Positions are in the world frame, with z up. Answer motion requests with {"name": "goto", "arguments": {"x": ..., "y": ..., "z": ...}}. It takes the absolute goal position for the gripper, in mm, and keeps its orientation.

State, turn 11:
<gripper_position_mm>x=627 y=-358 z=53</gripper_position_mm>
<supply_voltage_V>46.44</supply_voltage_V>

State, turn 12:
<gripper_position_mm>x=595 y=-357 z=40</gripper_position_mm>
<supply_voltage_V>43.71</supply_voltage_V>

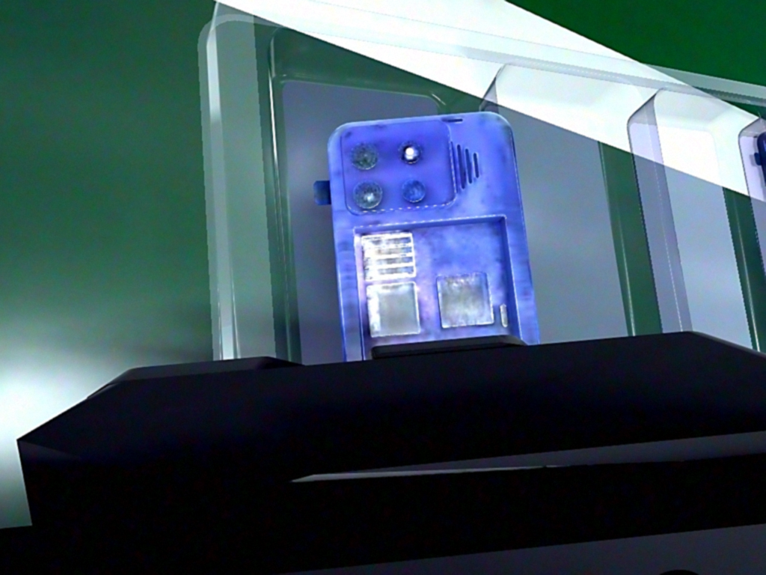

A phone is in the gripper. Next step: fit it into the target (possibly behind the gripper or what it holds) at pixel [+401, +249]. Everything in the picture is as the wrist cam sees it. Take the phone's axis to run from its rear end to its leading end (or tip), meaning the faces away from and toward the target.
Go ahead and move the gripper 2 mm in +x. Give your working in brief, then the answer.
Now at x=595 y=-357 z=40
Move by x=2 y=0 z=0
x: 595 + 2 = 597
y: -357 + 0 = -357
z: 40 + 0 = 40
Answer: {"name": "goto", "arguments": {"x": 597, "y": -357, "z": 40}}
